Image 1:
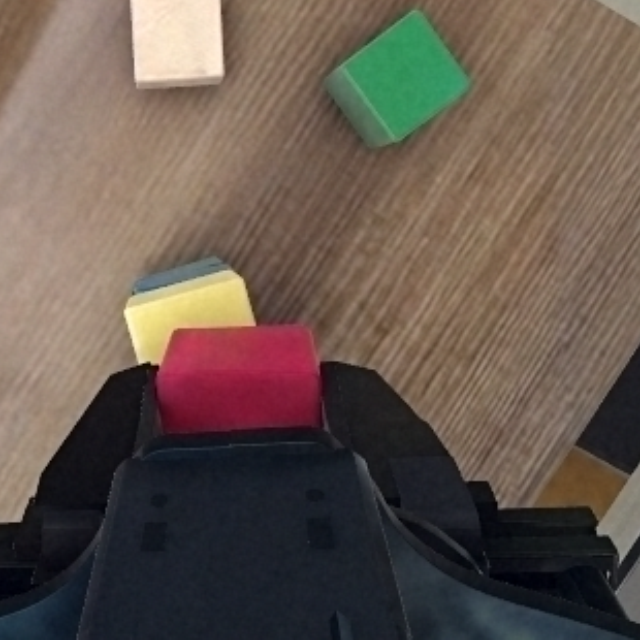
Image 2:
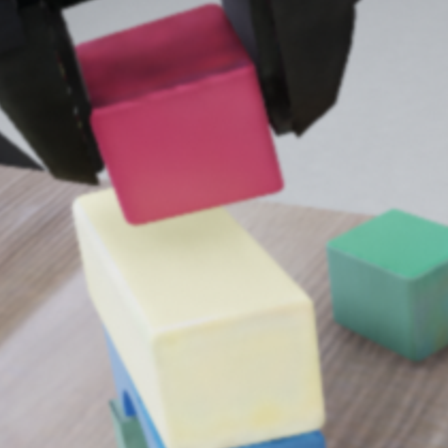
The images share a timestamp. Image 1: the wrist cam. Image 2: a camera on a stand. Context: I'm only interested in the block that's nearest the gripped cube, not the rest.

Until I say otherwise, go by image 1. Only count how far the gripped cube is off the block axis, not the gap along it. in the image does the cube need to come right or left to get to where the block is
left
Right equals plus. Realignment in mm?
-5 mm
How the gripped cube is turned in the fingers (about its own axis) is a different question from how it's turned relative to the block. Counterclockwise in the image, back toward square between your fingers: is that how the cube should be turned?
Yes
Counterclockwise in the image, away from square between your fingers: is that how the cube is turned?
No
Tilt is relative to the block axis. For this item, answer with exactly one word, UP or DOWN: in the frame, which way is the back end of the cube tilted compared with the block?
DOWN
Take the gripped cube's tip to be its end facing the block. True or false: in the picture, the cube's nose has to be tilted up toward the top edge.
False
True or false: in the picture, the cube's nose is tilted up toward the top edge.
True
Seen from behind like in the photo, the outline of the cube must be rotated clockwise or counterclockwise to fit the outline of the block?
counterclockwise
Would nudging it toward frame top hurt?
Yes
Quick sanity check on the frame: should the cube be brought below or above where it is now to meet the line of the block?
Below
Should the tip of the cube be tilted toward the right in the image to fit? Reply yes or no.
no
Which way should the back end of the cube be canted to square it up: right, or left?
It should be canted right.
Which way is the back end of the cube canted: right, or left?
It's canted left.
